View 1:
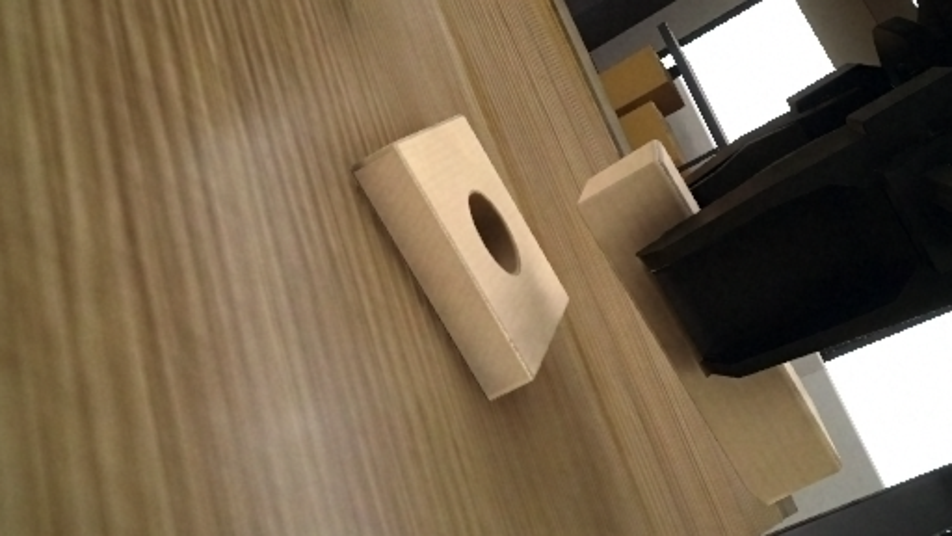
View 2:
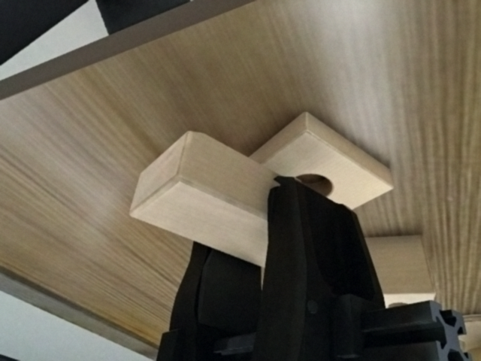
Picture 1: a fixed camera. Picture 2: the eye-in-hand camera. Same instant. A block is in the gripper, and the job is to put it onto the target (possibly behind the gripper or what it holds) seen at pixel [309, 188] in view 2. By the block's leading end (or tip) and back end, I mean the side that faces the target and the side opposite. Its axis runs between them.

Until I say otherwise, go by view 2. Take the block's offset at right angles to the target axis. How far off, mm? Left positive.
21 mm
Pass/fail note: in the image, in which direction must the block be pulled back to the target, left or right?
Right
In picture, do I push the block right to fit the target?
Yes
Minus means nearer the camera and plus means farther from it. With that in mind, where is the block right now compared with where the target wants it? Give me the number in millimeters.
-23 mm
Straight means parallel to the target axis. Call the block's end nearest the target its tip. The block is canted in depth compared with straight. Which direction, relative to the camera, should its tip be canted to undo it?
Away from the camera
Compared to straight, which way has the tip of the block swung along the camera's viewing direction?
Toward the camera
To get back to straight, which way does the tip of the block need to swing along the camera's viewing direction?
Away from the camera
